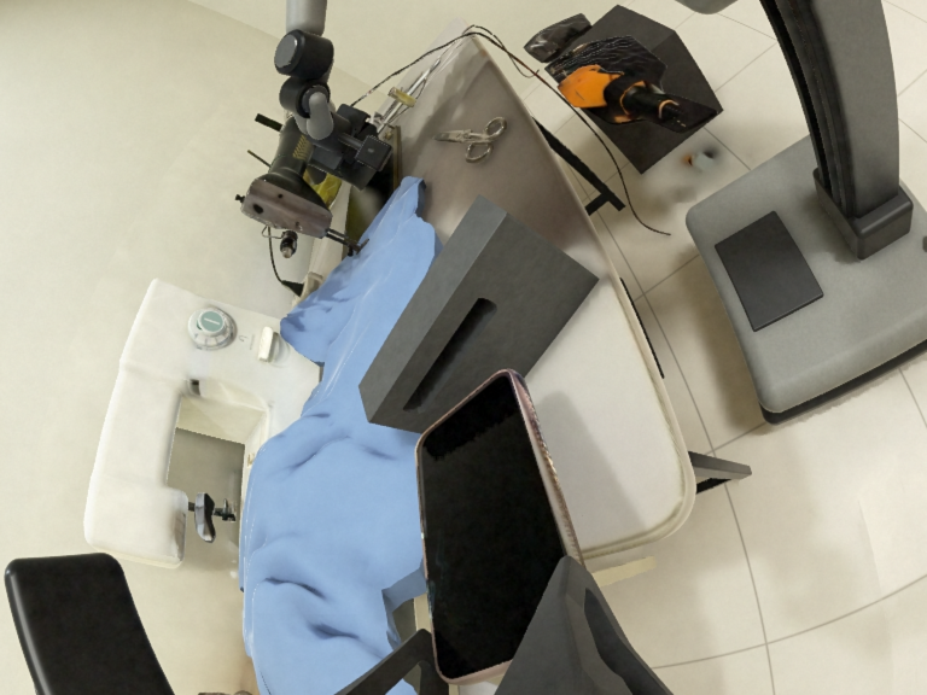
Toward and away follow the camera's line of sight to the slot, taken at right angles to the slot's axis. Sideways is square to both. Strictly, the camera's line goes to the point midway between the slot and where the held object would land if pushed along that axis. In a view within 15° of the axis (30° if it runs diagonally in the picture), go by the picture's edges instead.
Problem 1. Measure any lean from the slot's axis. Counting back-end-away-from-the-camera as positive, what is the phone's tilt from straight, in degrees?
-9 degrees
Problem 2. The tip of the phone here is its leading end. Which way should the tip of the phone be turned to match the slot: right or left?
Left
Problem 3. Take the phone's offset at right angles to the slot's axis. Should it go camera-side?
Yes.
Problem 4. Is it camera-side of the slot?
No.
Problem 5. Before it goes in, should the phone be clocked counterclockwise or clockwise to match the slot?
counterclockwise
